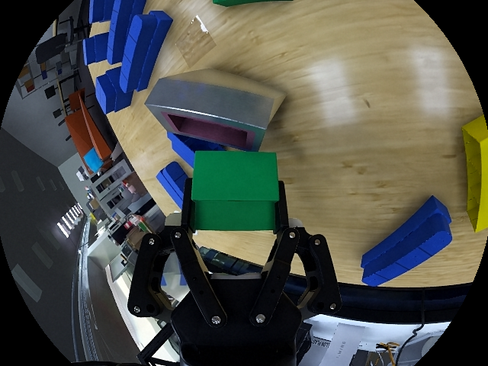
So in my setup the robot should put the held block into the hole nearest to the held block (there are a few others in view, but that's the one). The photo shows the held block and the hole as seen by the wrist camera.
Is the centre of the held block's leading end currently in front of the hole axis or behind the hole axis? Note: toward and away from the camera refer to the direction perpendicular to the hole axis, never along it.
Behind
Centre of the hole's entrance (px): (207, 130)
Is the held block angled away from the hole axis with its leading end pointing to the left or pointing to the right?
Left
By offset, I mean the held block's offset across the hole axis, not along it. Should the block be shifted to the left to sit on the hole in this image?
Yes
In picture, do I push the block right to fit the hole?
No
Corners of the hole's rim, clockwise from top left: (167, 114), (247, 131), (245, 147), (179, 131)
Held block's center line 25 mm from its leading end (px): (235, 188)
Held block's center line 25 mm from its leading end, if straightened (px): (226, 187)
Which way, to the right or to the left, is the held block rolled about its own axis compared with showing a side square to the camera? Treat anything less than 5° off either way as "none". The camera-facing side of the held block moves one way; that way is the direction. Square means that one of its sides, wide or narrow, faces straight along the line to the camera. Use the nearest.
none
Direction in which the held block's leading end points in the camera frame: [-0.01, -0.96, 0.27]
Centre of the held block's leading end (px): (235, 159)
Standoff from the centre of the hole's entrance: 13 mm
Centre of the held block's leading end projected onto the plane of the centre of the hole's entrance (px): (239, 145)
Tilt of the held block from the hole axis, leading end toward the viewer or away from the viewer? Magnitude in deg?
10° away
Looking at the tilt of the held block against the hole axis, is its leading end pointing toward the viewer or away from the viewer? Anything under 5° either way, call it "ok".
Away
